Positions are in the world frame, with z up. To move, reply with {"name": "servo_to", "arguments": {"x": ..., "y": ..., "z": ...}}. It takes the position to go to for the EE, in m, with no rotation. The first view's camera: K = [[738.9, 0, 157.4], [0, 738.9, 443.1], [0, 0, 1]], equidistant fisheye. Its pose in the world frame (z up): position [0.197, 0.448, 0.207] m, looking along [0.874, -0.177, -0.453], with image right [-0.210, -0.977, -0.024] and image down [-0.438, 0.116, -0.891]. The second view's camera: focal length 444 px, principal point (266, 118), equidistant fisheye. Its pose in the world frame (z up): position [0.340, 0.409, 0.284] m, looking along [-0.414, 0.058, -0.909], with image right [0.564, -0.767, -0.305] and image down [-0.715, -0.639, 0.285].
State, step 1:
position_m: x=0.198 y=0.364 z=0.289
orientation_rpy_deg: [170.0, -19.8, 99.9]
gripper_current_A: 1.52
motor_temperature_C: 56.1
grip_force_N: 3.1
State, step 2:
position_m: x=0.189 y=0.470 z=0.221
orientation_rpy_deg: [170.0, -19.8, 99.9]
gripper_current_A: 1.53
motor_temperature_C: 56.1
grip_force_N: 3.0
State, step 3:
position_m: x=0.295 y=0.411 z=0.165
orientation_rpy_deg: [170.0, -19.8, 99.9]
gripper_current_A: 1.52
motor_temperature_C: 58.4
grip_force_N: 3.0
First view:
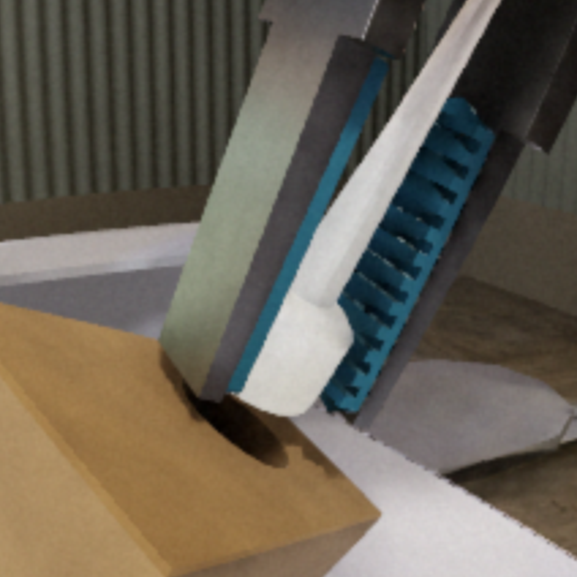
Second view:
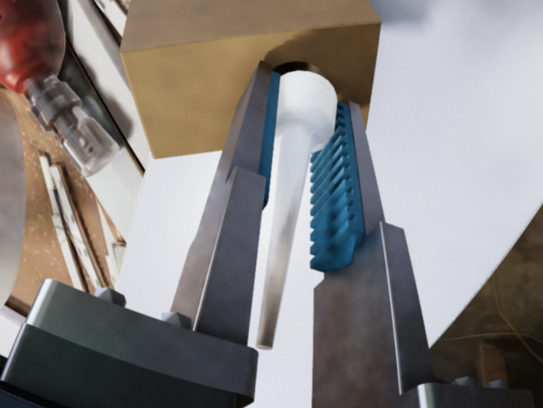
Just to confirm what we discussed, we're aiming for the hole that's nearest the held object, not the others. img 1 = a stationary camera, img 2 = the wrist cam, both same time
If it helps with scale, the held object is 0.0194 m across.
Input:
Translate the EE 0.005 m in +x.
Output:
{"name": "servo_to", "arguments": {"x": 0.300, "y": 0.411, "z": 0.165}}

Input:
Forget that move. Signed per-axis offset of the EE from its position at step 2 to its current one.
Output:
x=0.106 y=-0.059 z=-0.056
